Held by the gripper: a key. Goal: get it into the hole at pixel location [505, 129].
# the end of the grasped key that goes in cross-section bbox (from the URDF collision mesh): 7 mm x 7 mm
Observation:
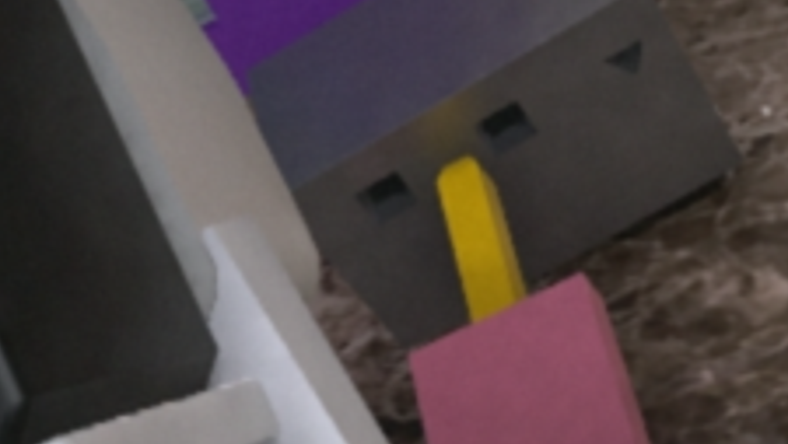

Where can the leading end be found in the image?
(462, 169)
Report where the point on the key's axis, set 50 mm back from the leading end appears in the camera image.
(534, 435)
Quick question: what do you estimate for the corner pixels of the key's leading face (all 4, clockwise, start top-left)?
(437, 167), (470, 151), (486, 171), (454, 187)
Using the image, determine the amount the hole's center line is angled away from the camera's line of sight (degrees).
38.3 degrees
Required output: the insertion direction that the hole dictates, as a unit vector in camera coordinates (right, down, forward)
[-0.20, -0.62, 0.76]
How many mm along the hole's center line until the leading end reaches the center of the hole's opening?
3.7 mm
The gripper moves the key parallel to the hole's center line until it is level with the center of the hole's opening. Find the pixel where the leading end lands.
(456, 155)
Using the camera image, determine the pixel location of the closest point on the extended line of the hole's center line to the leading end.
(511, 143)
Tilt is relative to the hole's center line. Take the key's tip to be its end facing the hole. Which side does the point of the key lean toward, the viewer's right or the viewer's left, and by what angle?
The viewer's right, 4.3°
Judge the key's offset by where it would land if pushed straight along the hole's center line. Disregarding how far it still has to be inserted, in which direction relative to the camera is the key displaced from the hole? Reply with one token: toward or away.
away
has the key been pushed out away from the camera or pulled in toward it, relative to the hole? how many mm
pushed out away from the camera, 1.2 mm
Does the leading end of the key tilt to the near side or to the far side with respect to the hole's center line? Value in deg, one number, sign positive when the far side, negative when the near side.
-8.8
